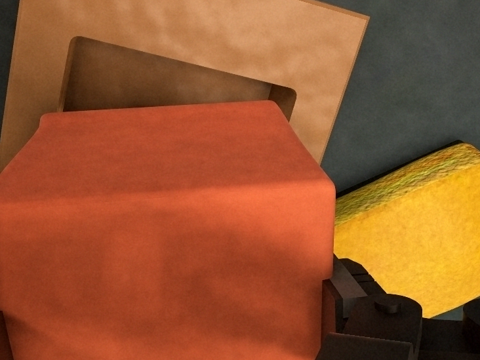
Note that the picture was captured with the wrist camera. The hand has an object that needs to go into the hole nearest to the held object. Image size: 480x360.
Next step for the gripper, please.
Tilt the object's rear end 3 deg to the right, pivoting on its leading end. Turn it 17 deg clockwise, as seen from its rear end. Shift the object 9.5 mm toward the viewer. Then guide it straight in.
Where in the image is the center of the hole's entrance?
(164, 170)
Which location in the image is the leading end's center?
(170, 210)
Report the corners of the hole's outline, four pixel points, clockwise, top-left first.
(69, 33), (299, 90), (240, 279), (32, 249)
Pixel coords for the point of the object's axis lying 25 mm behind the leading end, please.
(170, 246)
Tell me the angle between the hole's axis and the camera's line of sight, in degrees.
21
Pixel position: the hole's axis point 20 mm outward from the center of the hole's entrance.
(168, 194)
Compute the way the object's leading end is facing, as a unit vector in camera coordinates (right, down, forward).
[-0.13, -0.37, 0.92]
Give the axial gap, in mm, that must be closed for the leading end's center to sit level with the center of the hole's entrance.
11.1 mm
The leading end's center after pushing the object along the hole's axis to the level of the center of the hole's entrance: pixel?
(168, 196)
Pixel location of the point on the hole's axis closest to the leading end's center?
(166, 183)
